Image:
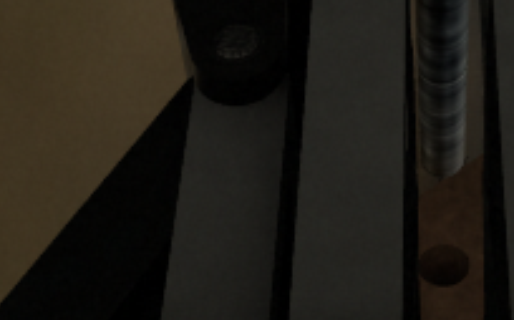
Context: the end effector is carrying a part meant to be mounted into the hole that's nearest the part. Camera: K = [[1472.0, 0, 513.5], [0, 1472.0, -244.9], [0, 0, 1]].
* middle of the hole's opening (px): [443, 265]
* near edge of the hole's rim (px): [443, 286]
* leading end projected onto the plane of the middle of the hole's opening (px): [441, 211]
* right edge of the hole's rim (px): [470, 264]
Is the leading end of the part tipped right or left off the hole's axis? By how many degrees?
0°
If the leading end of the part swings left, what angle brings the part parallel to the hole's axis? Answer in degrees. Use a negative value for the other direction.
0
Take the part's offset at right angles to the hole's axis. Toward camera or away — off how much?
11.5 mm away from the camera.
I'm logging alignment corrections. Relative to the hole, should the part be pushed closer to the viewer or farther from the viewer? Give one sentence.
It should be pushed closer to the viewer.
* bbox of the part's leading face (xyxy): [419, 136, 464, 180]
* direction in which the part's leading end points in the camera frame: [-0.04, 0.60, 0.80]
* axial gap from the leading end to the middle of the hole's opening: 13.4 mm
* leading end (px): [442, 158]
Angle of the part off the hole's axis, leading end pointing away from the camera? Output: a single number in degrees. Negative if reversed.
21
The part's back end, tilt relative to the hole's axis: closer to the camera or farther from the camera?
closer
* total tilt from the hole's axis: 21°
